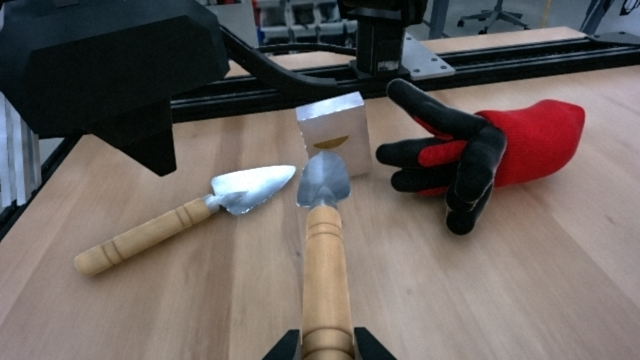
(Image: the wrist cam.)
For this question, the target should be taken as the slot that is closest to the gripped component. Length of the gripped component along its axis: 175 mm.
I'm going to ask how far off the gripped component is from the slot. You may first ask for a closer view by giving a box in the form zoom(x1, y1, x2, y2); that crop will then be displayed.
zoom(220, 80, 390, 250)
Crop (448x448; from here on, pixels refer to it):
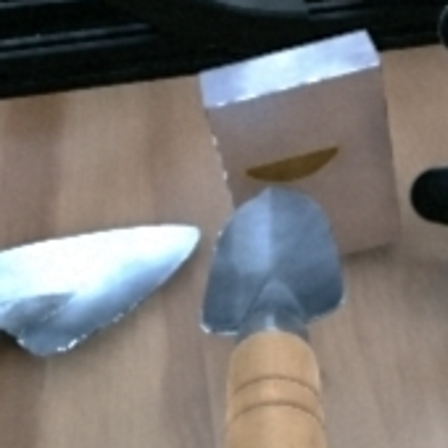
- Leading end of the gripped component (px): [271, 187]
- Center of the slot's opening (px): [293, 169]
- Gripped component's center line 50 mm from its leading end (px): [273, 282]
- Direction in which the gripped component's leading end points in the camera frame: [0.00, -0.51, 0.86]
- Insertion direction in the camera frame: [-0.14, -0.64, 0.75]
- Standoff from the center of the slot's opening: 18 mm
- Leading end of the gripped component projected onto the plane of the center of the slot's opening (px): [262, 152]
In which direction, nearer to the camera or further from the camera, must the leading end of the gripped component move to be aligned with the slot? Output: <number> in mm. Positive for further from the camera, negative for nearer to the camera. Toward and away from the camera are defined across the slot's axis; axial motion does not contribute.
9
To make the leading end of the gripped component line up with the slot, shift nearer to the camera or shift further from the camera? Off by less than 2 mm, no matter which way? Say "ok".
Further
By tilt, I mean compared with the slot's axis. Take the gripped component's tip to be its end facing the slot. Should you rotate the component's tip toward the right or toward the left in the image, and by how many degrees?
Toward the left, 5°
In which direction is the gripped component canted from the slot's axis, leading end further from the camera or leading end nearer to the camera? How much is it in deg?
Further, 11 degrees
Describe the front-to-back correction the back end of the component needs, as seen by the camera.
Leaning away from the camera
